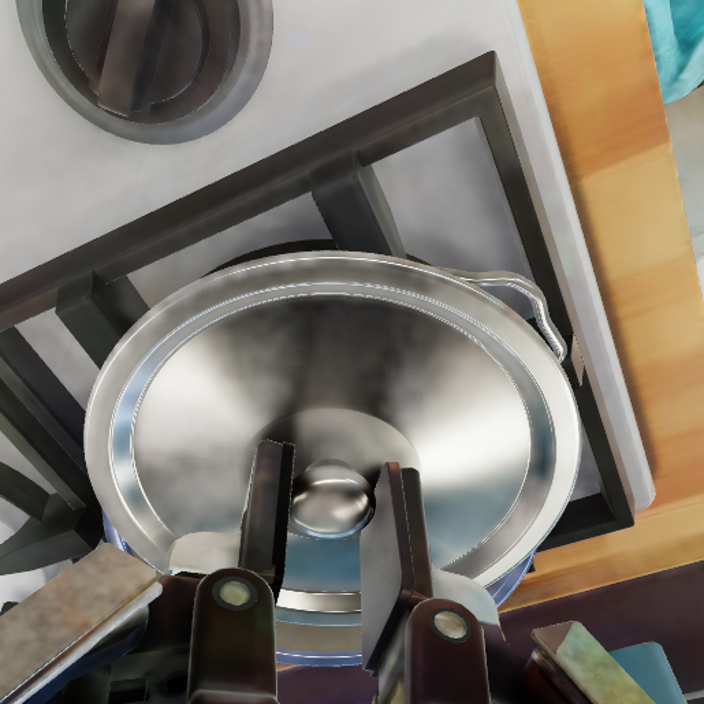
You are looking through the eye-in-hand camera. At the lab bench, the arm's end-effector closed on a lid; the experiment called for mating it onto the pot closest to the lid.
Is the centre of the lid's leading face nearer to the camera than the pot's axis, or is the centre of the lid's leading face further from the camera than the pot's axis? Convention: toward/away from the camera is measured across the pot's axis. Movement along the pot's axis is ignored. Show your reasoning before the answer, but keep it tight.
Leading end at (330, 464), pot at (320, 540)
Gap along the axis ≈ 0.8 mm
Pushed straight on, it lands at (330, 462)
Its miss has a component of 78.6 px nearer to the camera
Scale that way ≈ 3.29 px/mm
Offset = 78.6 / 3.29 = 23.9 mm
So: nearer
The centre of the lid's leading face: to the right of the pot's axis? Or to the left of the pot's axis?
right
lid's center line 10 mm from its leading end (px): (329, 498)
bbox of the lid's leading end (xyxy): [120, 278, 542, 597]
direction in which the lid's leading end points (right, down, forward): [0.03, -0.69, 0.73]
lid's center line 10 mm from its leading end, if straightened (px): (329, 498)
